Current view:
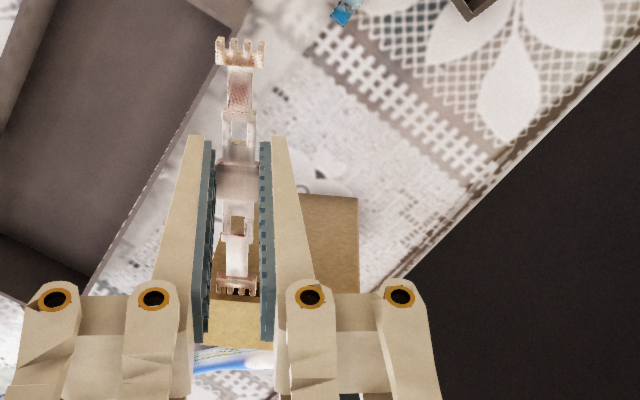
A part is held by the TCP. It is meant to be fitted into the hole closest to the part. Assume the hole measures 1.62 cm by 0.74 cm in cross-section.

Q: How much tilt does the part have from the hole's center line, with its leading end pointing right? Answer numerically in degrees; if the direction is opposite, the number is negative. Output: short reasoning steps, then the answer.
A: Leading end at (236, 291)
50 mm back along its center line: (238, 152)
If it were straight, that would be at (237, 151)
The difference has a component of 1.1 px right
At about 3.59 px/mm, that's 1.1 / 3.59 = 0.3 mm
Its back end leans asin(0.3 / 50) = 0° that way
Answer: 0
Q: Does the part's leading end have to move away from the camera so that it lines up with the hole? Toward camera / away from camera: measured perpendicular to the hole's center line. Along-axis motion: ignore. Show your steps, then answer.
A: Leading end at (236, 291), hole at (249, 288)
Gap along the axis ≈ 0.6 mm
Pushed straight in, it lands at (236, 293)
Its miss has a component of 4.6 px towards the camera
Scale that way ≈ 1.96 px/mm
Offset = 4.6 / 1.96 = 2.3 mm
Answer: Yes
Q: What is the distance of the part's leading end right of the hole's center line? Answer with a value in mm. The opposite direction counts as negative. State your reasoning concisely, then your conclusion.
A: Leading end at (236, 291), hole at (249, 288)
Gap along the axis ≈ 0.6 mm
Pushed straight in, it lands at (236, 293)
Its miss has a component of 12.6 px left
Scale that way ≈ 3.12 px/mm
Offset = 12.6 / 3.12 = 4.0 mm
Answer: -4.0
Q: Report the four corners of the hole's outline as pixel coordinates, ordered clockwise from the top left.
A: (226, 279), (275, 283), (272, 298), (222, 293)
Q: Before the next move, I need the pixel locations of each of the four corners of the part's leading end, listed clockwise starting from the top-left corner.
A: (217, 286), (256, 290), (255, 296), (216, 293)
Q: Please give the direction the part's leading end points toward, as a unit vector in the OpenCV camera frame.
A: [-0.08, 0.86, 0.51]
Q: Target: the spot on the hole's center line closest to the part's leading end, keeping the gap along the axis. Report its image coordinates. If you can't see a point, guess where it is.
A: (249, 287)
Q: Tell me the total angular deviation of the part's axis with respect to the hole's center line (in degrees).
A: 0 degrees
